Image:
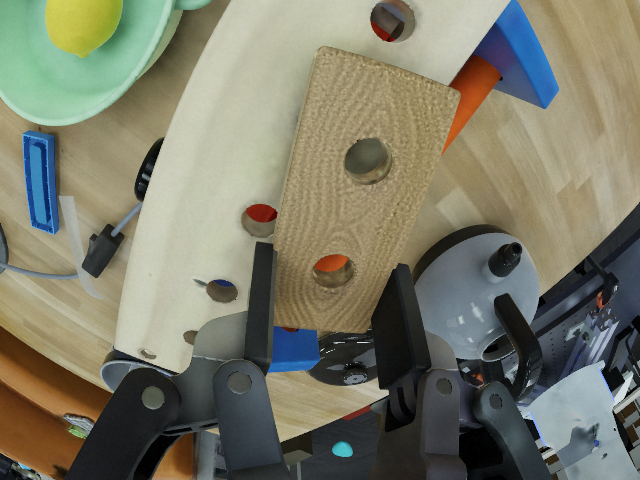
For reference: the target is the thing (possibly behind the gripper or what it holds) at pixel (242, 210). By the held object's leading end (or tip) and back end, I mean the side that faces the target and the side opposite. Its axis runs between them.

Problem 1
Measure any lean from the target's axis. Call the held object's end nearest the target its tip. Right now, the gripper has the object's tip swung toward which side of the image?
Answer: Left

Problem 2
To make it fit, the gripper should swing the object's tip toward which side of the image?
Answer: Right

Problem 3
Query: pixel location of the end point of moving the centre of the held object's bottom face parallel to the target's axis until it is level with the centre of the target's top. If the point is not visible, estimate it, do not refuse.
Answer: (339,191)

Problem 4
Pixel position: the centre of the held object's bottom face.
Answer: (344,207)

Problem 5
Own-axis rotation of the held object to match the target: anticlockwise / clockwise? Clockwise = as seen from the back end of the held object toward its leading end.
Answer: clockwise

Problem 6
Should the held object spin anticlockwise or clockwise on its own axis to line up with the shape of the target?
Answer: clockwise

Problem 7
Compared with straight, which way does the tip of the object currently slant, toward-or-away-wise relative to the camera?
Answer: Away from the camera

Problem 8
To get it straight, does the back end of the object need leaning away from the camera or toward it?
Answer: Away from the camera

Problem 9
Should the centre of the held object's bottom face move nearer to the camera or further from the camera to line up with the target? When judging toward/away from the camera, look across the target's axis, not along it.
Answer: further

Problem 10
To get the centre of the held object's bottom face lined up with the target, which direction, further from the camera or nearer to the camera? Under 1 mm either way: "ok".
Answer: further

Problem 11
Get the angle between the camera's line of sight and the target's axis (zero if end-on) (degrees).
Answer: 31°

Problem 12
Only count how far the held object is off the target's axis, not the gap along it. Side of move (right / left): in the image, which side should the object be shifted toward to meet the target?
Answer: Left

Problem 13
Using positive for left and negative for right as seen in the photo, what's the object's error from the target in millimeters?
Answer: -33.9 mm

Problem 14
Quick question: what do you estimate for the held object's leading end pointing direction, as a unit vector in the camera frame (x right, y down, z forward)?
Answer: [-0.11, -0.51, 0.85]

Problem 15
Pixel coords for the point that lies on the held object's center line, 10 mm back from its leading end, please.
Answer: (350,221)
